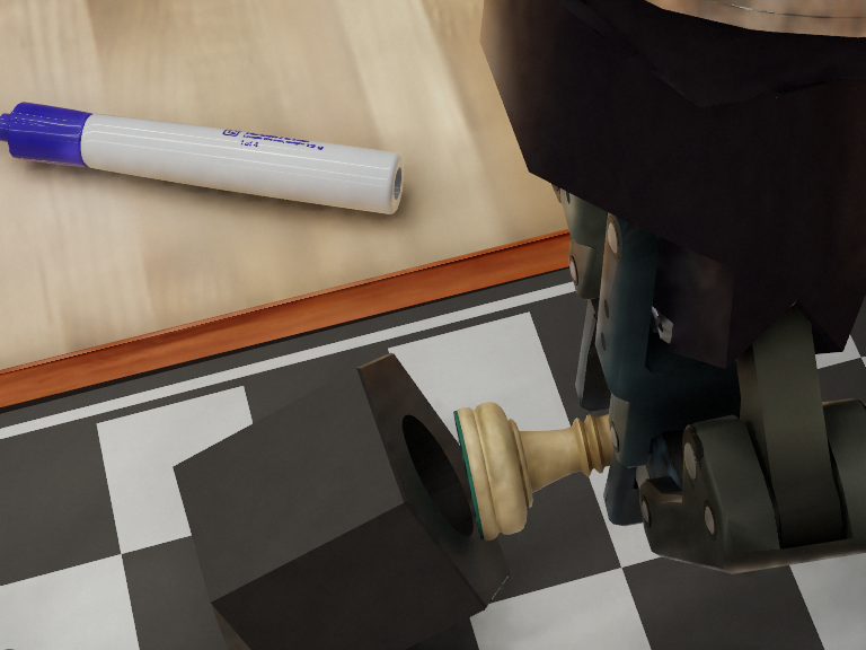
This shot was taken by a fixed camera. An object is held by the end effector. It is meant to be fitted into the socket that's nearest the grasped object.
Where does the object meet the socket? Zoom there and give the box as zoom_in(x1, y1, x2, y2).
zoom_in(330, 340, 640, 650)
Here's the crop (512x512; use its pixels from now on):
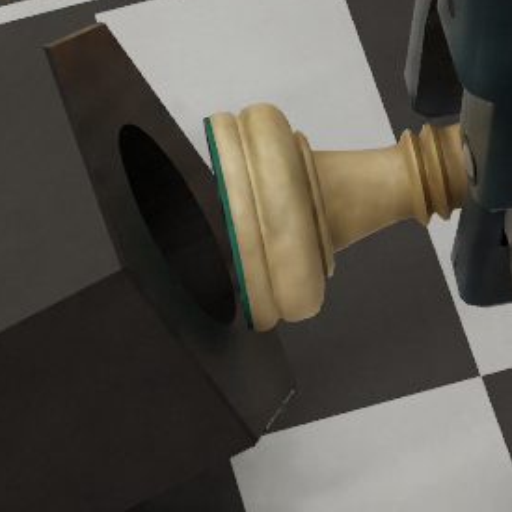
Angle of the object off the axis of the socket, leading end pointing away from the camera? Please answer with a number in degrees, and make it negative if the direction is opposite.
-13.2
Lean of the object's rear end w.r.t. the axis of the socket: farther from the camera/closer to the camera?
farther
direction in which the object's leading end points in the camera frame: [-0.97, 0.23, 0.00]
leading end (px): [223, 226]
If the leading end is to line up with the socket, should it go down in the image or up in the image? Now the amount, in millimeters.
up, 3 mm
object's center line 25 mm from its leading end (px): [419, 180]
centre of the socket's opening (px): [178, 222]
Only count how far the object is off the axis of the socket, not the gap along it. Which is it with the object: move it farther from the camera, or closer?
Move it farther from the camera, 3 mm.
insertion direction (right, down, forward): [-0.86, 0.46, 0.21]
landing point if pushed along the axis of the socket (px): [184, 246]
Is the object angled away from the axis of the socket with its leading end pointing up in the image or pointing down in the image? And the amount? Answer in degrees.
up, 14.2°
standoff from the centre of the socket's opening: 6 mm
